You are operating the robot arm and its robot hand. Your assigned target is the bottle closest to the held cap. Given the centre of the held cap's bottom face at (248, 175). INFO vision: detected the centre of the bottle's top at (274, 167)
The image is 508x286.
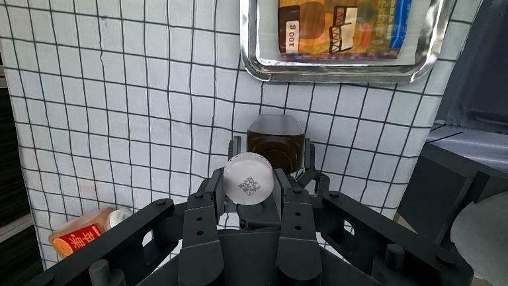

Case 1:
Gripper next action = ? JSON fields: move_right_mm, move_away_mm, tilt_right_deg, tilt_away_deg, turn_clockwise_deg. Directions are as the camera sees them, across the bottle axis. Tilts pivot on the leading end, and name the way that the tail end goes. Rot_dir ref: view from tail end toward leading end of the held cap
{"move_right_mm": 19.9, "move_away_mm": -0.3, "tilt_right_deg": -9, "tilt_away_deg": -3, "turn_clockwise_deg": 0}

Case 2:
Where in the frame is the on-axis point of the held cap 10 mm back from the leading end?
(248, 181)

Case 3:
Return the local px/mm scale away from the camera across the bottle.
1.0

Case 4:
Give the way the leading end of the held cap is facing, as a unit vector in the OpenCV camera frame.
[-0.04, -0.35, 0.94]

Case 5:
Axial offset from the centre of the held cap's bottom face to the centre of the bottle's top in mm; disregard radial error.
23.7 mm

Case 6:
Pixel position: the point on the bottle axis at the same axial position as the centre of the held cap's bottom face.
(273, 179)

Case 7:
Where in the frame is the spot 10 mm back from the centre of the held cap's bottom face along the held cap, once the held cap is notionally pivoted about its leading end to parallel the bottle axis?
(246, 180)

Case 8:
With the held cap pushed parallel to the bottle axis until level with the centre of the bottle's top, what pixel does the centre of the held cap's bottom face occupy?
(251, 163)

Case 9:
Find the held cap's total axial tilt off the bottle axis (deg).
9°
